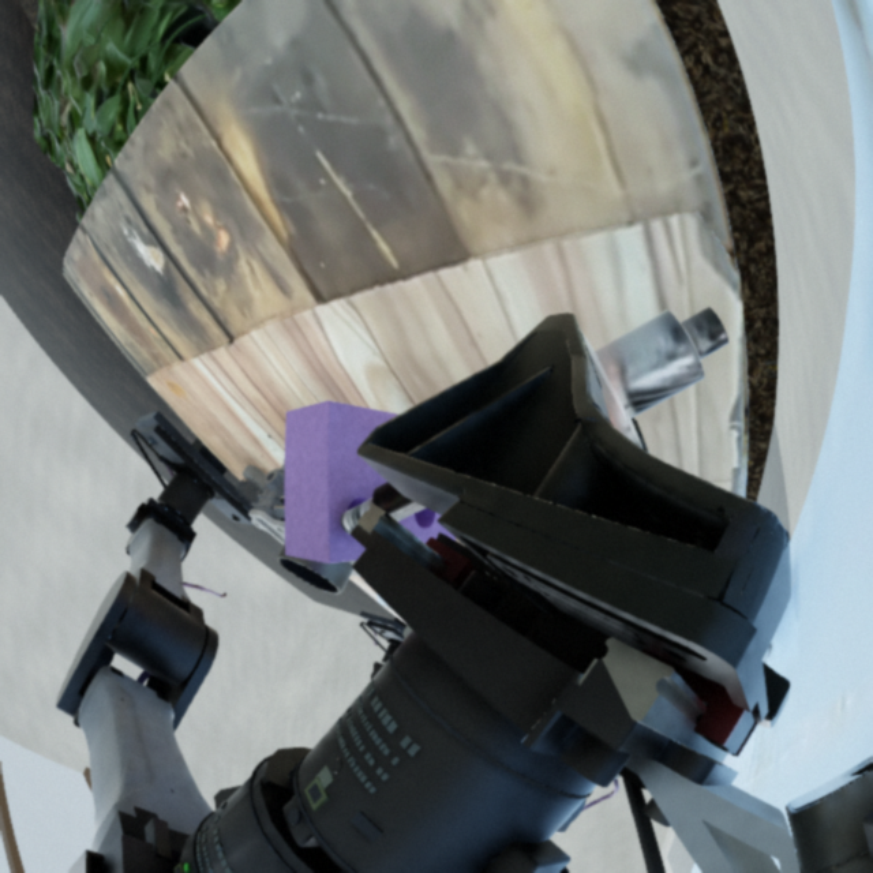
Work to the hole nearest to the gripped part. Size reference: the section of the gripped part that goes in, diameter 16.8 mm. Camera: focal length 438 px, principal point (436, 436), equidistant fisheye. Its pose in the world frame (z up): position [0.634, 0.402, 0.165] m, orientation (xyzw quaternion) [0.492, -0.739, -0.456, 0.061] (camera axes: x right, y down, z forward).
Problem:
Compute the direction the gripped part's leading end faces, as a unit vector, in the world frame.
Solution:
[-0.14, 0.92, 0.36]

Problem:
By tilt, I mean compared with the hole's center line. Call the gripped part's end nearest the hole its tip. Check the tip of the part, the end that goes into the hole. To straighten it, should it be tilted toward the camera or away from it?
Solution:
Away from it

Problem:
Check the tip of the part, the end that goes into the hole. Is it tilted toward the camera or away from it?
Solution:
Toward the camera

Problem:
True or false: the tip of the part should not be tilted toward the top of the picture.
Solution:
False

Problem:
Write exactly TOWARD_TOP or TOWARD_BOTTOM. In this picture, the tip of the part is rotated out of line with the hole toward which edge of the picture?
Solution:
TOWARD_BOTTOM

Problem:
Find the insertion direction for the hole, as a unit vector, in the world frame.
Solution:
[0.00, 1.00, 0.00]

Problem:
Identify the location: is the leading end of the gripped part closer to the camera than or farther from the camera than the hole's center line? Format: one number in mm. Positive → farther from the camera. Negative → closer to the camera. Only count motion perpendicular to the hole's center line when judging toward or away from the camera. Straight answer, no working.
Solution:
-10

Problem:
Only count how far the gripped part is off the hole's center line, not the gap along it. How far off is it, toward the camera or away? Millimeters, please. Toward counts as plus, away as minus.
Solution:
+10 mm

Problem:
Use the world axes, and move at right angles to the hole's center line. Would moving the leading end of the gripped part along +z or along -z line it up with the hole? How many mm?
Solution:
8 mm -z

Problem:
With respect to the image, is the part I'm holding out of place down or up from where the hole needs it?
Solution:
down

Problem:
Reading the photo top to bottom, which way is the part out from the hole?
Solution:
Toward the bottom

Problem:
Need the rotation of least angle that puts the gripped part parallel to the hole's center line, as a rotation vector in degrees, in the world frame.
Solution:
[-21, 0, -8]
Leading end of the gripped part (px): (349, 523)
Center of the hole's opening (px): (361, 515)
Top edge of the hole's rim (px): (362, 497)
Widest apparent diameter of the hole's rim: 37 px
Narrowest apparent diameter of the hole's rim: 28 px
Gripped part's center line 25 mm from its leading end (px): (389, 503)
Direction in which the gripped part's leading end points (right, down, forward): [-0.78, 0.45, 0.43]
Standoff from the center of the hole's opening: 3 mm
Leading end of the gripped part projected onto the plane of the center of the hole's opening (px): (345, 523)
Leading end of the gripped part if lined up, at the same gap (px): (365, 516)
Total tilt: 22.8 deg
